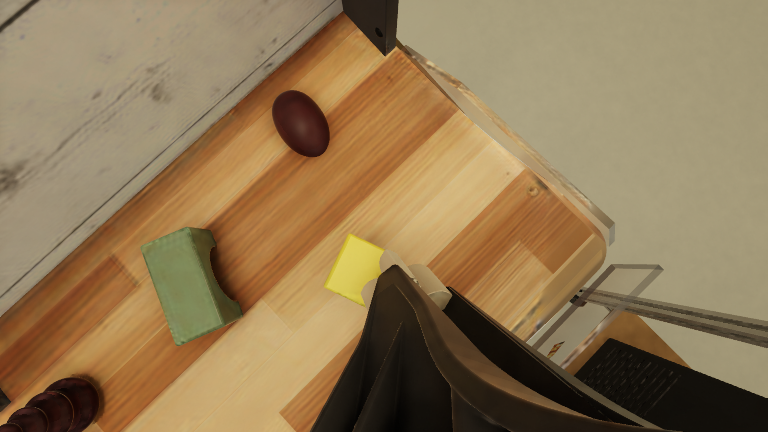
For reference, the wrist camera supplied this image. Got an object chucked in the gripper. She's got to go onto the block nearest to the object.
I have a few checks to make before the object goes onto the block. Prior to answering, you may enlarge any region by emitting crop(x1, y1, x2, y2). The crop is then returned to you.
crop(290, 160, 520, 390)
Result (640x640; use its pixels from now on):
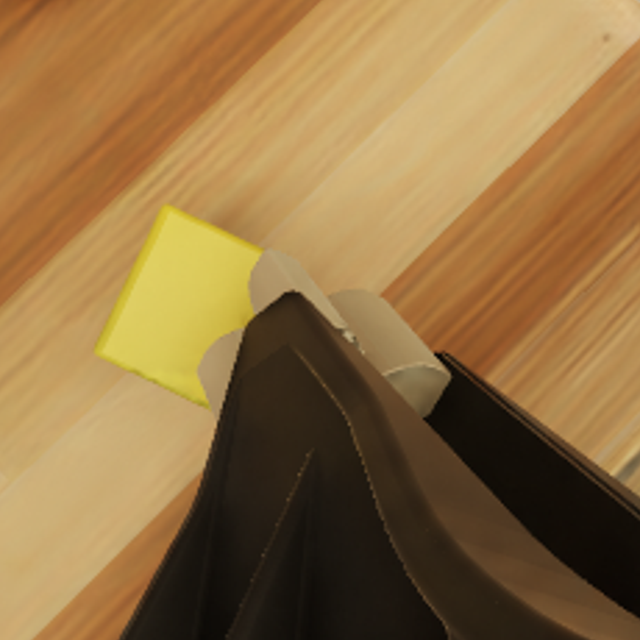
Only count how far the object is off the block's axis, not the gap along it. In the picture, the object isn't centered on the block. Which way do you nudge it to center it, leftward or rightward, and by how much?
Leftward, 15.6 mm
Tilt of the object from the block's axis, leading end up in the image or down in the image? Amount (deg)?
Can't tell exactly from this view: somewhere between 55° up and 1° up. I'd look again from closer, or from another side.
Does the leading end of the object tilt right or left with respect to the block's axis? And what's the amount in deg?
Can't tell exactly from this view: probably between 44° left and 11° right. I'd look again from closer, or from another side.
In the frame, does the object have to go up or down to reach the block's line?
It has to go up in the frame.
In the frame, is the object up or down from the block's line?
It's down from the line in the frame.
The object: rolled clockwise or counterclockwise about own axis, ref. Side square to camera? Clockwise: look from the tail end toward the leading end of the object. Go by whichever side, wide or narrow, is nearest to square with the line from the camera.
counterclockwise
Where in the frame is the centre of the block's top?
(199, 311)
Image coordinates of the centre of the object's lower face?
(292, 336)
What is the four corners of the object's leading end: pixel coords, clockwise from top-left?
(265, 244), (389, 299), (317, 420), (191, 373)
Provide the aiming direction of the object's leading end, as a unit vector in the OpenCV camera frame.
[-0.27, -0.30, 0.92]
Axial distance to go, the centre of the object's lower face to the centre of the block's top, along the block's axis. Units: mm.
Can't tell exactly when looking along the axis: about 2 to 21 mm. A side view would settle it.
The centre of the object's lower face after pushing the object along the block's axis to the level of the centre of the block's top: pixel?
(289, 329)
